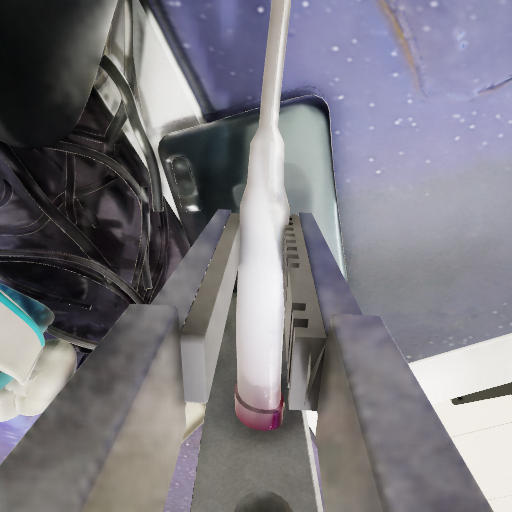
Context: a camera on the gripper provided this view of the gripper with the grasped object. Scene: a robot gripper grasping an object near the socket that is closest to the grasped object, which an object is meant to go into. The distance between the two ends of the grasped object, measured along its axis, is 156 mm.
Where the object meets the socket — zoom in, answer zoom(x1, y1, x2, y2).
zoom(100, 232, 380, 512)
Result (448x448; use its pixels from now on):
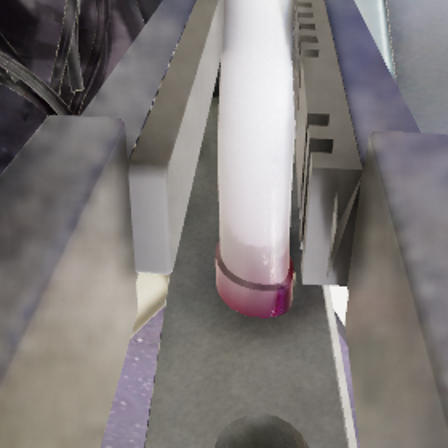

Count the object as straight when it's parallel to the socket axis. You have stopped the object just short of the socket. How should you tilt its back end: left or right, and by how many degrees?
Left, 16°

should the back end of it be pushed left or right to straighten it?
left

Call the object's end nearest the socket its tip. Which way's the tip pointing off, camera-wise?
Toward the camera.

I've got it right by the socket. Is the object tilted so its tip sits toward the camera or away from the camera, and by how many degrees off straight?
Tip toward the camera, 4°

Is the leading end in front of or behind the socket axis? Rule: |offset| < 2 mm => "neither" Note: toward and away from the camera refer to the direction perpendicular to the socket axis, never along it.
In front
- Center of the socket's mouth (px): (257, 280)
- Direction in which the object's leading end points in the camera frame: [-0.03, 0.95, 0.31]
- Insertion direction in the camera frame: [0.22, 0.88, 0.42]
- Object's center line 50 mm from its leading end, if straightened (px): (184, 62)
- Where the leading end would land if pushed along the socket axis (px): (258, 303)
